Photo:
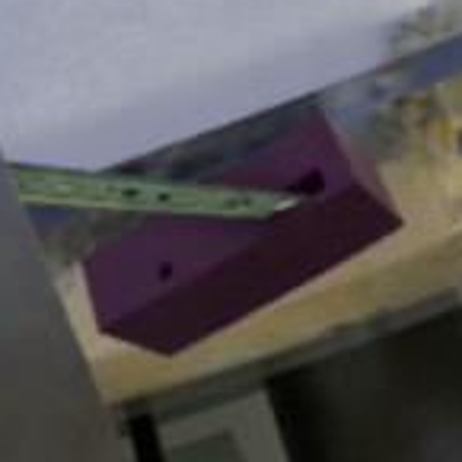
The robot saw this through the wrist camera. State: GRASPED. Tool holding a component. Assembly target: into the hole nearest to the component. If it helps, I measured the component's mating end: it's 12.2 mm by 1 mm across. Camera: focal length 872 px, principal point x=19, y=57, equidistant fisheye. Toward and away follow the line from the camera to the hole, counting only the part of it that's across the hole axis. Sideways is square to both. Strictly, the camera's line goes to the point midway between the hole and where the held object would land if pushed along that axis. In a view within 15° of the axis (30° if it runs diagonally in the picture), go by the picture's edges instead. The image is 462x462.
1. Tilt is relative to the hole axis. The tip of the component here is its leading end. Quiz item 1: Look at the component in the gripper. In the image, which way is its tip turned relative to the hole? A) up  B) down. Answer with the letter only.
A
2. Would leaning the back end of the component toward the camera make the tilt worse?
Yes
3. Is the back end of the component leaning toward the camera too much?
Yes
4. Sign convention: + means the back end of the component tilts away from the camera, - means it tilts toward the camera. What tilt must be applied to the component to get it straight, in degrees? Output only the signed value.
+8
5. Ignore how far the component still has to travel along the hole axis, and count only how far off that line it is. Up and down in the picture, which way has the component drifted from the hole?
Down
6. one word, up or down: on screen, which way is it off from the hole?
down
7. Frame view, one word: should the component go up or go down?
up
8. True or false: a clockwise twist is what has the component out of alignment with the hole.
True
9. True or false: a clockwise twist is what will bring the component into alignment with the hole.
False
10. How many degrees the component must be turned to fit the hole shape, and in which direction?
11° counterclockwise
